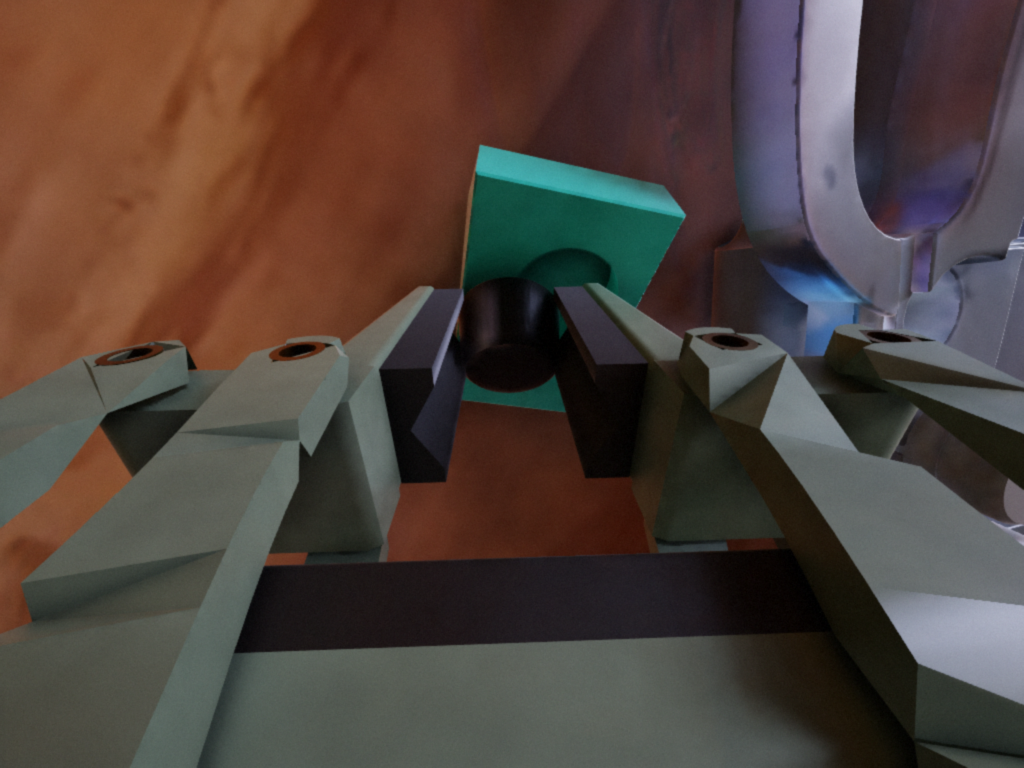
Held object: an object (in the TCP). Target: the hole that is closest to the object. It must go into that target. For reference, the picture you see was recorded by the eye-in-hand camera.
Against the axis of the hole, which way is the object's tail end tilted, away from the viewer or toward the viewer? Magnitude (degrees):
Away, 11.3°
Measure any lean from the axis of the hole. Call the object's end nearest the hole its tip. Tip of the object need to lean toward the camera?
No
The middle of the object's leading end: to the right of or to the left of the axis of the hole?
Left
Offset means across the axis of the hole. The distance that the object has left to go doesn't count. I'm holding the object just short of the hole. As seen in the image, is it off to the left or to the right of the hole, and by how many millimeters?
To the left, 16 mm
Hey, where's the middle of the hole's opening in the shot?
[563, 298]
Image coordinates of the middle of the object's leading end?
[508, 314]
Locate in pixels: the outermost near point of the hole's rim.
[562, 248]
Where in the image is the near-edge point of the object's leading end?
[501, 275]
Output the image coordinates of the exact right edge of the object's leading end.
[559, 308]
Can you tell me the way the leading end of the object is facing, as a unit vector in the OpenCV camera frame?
[-0.03, -0.85, 0.52]
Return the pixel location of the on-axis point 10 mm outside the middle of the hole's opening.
[567, 319]
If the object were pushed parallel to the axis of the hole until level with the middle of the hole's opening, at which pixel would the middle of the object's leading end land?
[508, 299]
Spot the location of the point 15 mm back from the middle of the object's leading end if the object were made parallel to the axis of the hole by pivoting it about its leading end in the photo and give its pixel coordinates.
[509, 349]
